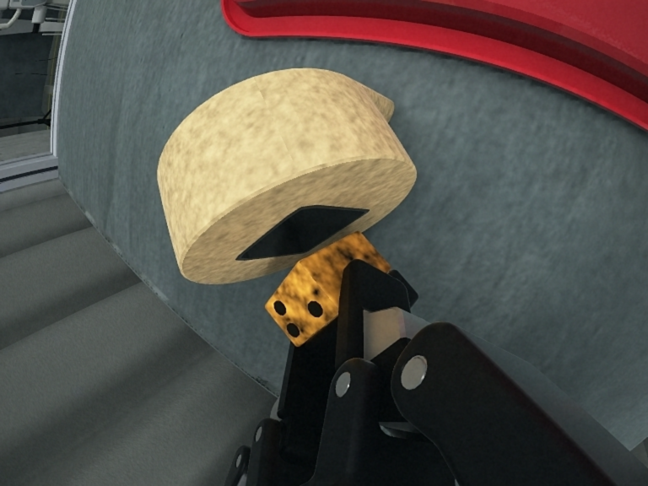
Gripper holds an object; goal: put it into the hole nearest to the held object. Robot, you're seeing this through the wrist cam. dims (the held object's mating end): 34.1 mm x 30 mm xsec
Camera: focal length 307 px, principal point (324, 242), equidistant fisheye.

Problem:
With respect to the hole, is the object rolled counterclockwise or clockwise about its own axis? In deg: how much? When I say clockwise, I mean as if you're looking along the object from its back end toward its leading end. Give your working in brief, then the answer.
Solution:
Across its leading end, its midline runs from (294, 287) to (332, 242)
Matched to the hole, that would run from (290, 290) to (336, 240)
So it's rolled about 11° counterclockwise
So: Counterclockwise, 11 degrees

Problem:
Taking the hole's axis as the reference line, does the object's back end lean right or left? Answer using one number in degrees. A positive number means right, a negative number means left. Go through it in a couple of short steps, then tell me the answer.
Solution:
Leading end at (311, 267)
10 mm back along its center line: (330, 289)
If it were straight, that would be at (323, 293)
The difference has a component of 8.1 px right
At about 2.97 px/mm, that's 8.1 / 2.97 = 2.7 mm
Its back end leans asin(2.7 / 10) = 16° that way, so its leading end points left
So: 16

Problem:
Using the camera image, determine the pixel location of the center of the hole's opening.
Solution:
(304, 234)

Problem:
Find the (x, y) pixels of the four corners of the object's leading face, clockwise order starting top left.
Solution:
(297, 260), (359, 228), (320, 271), (262, 306)

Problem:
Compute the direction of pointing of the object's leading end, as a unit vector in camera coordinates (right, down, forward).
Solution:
[-0.64, -0.74, 0.21]

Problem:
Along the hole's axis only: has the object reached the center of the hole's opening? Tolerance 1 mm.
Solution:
No

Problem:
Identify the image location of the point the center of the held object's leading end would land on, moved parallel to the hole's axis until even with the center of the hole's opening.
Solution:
(298, 235)

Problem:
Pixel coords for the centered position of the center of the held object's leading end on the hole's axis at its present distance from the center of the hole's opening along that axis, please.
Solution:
(318, 265)

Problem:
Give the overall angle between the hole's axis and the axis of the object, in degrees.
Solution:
16 degrees
